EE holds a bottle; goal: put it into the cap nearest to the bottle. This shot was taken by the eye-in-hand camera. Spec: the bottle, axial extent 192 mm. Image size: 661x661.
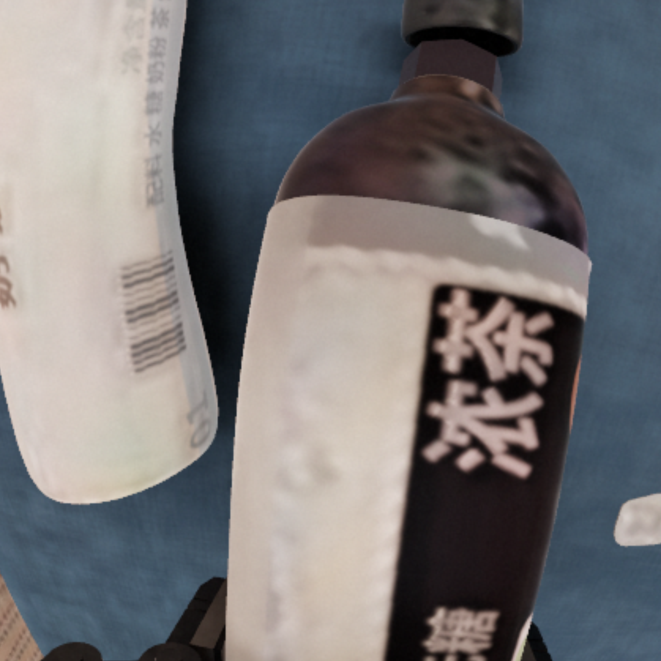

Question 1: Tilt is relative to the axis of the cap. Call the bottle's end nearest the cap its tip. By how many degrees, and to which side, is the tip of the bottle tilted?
4° to the right

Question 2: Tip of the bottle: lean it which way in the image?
Left

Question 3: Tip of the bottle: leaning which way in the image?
Right

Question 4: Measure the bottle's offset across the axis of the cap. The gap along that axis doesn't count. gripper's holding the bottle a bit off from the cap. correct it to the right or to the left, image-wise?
to the right

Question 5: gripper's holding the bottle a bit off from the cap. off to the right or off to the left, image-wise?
to the left

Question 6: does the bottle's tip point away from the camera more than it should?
yes

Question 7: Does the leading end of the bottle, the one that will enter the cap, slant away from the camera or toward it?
away
